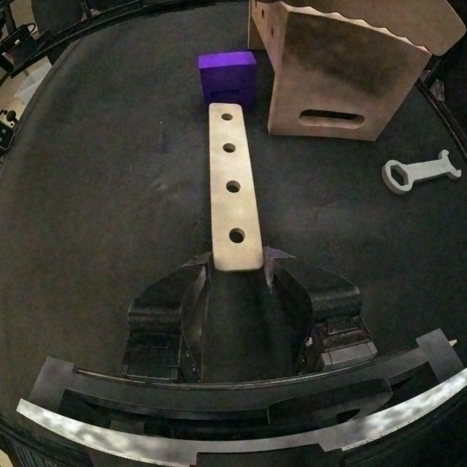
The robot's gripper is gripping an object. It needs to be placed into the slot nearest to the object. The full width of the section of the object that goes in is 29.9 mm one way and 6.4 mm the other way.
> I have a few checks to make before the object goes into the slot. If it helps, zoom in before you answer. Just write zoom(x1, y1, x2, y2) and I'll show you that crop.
zoom(100, 50, 280, 230)
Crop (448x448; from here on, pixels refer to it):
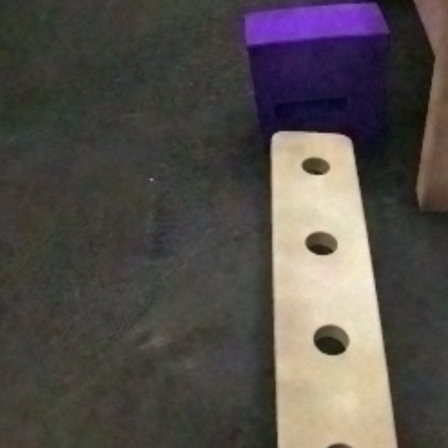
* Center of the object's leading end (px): [310, 137]
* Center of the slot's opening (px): [312, 107]
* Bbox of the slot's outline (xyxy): [273, 96, 350, 118]
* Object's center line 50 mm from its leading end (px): [318, 229]
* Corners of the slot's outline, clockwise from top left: [273, 104], [350, 96], [350, 110], [275, 118]
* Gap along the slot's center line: 23.2 mm
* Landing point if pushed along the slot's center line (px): [303, 102]
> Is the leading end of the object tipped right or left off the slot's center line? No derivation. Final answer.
Right
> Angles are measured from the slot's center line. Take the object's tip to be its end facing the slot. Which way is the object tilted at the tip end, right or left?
Right
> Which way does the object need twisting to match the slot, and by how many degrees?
Counterclockwise, 8°
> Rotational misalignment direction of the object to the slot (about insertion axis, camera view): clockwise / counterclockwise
clockwise
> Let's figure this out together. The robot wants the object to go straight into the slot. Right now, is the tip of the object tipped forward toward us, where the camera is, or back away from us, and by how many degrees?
Back away from us, 3 degrees.
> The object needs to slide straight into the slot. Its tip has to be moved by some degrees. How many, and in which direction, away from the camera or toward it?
3 degrees, toward the camera.
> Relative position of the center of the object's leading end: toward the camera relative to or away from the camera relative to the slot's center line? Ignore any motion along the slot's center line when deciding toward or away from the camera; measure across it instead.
Toward
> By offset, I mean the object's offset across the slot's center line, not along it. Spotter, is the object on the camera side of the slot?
Yes
